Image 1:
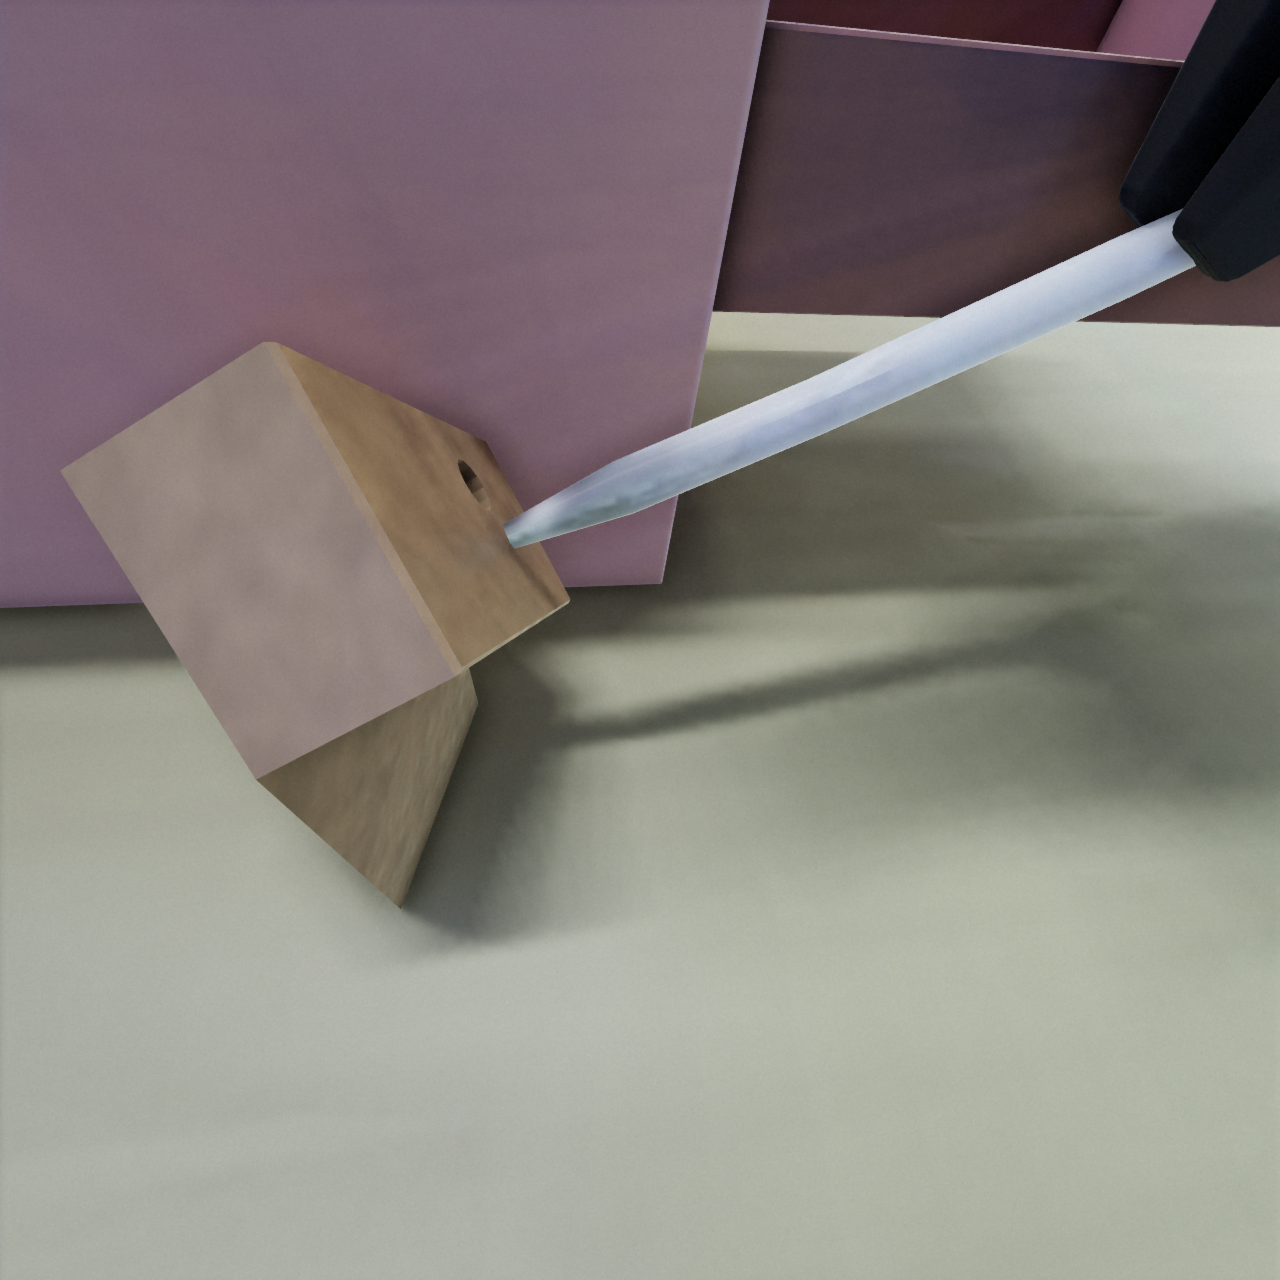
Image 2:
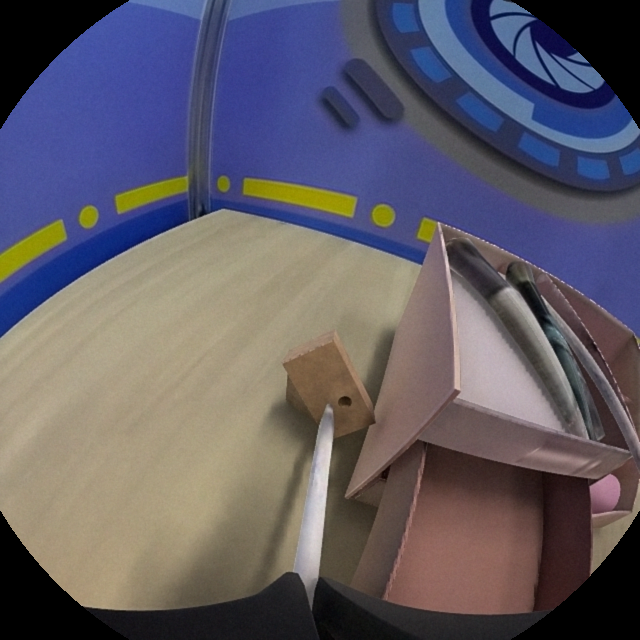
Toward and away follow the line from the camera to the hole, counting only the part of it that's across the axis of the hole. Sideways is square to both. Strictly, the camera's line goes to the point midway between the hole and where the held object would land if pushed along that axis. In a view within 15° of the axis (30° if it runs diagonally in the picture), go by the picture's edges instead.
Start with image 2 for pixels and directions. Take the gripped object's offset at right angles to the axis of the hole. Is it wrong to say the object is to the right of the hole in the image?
Yes
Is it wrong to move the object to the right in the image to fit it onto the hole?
No
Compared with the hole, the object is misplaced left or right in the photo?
Left
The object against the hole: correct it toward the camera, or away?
toward the camera
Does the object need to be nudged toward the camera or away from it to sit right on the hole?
Toward it
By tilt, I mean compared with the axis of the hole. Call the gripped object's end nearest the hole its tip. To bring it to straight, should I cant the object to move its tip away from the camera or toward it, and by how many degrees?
Tip away from the camera, 7°
